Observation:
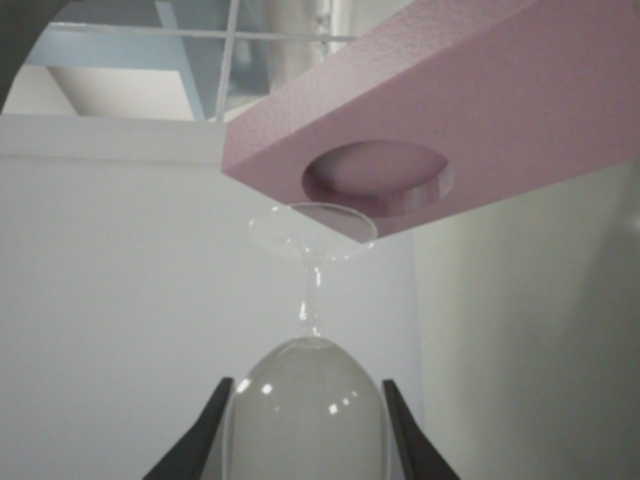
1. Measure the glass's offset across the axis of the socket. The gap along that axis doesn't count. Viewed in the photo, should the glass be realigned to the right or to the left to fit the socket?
Right

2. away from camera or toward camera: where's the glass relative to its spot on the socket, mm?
away from camera, 31.9 mm

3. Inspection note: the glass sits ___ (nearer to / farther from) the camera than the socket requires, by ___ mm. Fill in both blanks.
Farther from, 31.9 mm
